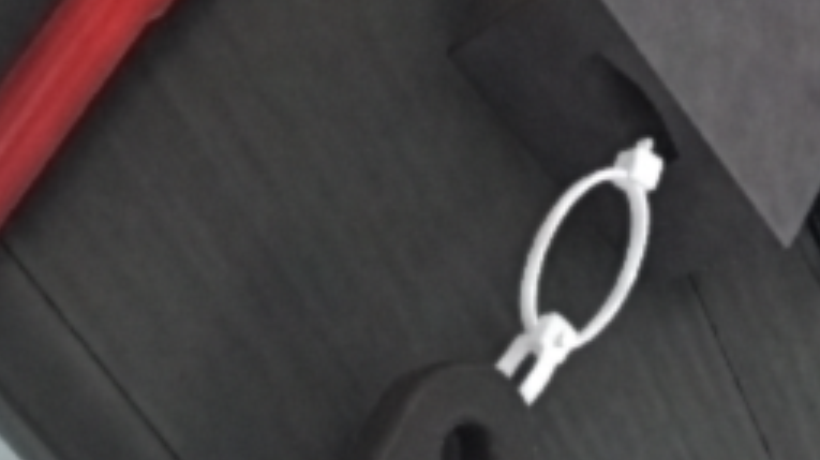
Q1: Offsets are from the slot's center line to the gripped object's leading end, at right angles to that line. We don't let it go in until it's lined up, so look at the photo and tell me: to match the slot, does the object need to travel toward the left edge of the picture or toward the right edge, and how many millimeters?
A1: Toward the left edge, 4.6 mm
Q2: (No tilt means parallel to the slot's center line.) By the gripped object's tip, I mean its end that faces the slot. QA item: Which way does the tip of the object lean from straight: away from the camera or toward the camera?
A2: The tip leans 5° toward the camera.
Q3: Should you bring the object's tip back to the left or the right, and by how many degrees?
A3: The left, 3°
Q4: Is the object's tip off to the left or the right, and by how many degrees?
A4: The right, 3°
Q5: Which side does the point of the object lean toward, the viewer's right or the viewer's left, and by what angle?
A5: The viewer's right, 3°
